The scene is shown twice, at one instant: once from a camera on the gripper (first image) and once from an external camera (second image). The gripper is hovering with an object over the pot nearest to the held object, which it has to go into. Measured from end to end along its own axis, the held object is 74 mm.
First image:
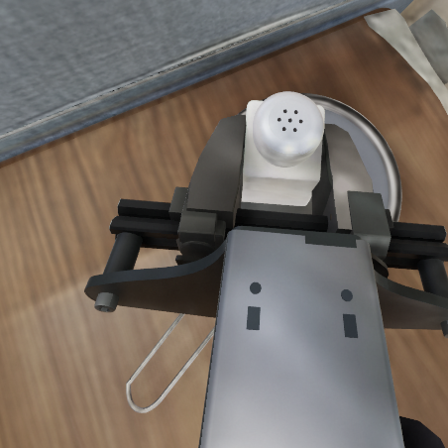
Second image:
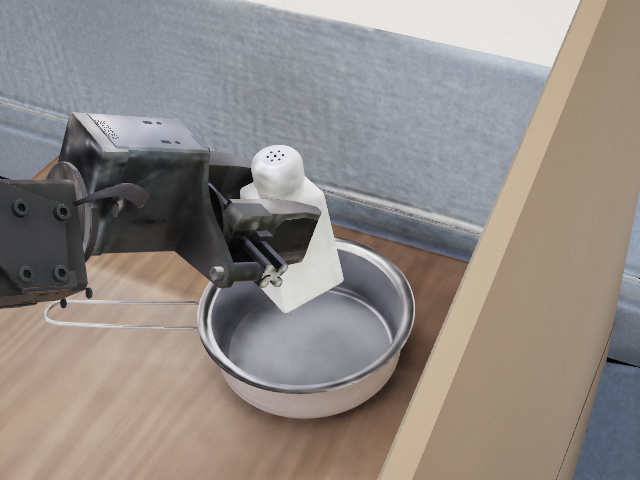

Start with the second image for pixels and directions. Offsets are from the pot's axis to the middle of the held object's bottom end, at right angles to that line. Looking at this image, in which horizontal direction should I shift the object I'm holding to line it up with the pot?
To the right.

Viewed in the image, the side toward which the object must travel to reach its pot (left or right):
Right

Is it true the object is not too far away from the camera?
No

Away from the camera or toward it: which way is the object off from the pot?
away

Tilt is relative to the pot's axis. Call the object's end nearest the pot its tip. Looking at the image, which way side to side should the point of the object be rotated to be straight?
Left

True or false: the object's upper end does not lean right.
true

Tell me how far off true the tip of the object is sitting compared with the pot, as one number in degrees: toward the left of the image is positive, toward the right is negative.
-3°
